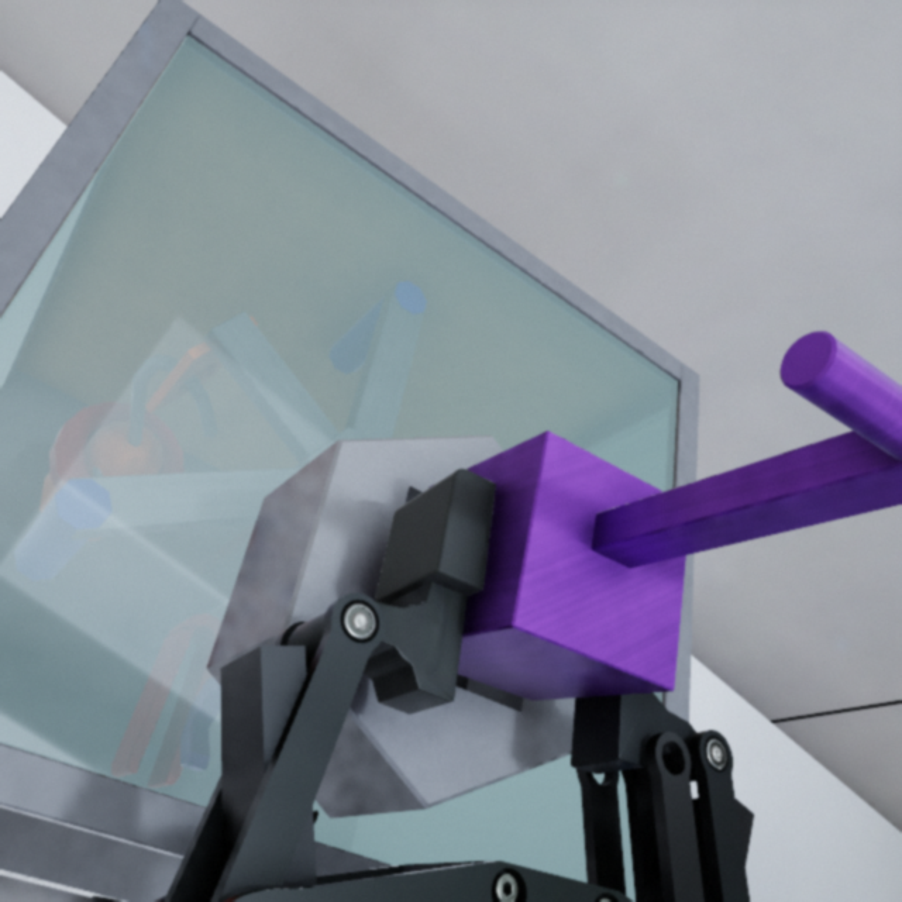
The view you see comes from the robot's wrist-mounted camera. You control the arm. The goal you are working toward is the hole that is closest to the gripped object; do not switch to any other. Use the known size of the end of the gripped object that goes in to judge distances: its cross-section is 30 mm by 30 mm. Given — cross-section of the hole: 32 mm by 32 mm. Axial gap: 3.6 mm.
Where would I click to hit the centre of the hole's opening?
(464, 597)
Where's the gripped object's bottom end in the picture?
(480, 593)
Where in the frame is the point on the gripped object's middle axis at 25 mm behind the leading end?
(571, 569)
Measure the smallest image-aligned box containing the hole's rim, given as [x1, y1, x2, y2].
[370, 485, 541, 712]
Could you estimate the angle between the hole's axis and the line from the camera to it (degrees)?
39
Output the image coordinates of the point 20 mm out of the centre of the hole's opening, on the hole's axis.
(536, 568)
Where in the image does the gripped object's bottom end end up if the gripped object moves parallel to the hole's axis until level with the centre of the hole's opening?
(468, 597)
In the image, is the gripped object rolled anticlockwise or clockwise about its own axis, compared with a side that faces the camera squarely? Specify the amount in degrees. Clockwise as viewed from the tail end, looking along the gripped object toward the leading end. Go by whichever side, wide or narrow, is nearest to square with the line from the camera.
31° clockwise
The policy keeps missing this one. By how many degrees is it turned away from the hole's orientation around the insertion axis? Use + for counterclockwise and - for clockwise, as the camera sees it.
2°
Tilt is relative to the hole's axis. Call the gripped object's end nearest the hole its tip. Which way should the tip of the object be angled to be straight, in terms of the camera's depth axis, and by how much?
Toward the camera, 5°
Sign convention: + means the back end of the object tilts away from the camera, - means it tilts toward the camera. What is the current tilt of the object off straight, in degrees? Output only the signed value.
-5
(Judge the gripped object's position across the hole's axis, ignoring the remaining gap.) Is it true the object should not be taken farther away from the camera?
Yes
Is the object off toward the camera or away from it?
away
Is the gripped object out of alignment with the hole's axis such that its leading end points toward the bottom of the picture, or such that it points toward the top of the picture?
Up
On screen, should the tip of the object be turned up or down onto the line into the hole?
down
